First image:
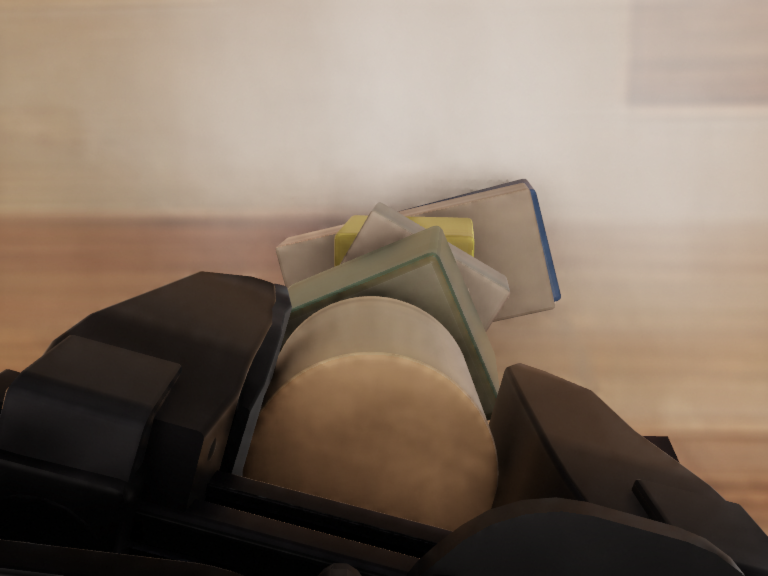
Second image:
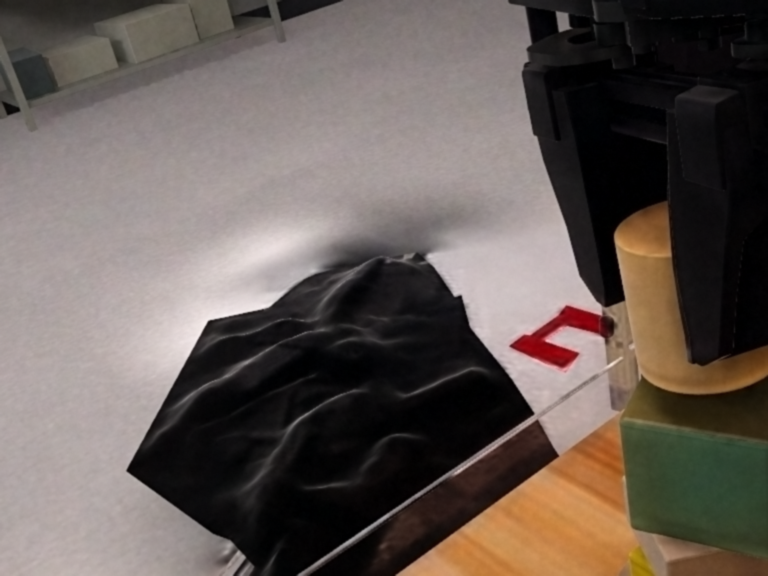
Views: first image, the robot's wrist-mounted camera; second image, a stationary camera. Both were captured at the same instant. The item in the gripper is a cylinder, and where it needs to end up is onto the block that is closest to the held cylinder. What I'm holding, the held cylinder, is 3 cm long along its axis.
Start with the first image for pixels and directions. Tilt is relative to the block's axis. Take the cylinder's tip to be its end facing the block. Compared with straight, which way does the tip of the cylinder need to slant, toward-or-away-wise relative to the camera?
Toward the camera

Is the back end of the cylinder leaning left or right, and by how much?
Right, 5°

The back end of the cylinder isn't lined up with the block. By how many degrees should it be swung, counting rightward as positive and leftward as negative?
-5°

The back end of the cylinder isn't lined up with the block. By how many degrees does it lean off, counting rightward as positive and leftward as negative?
+5°
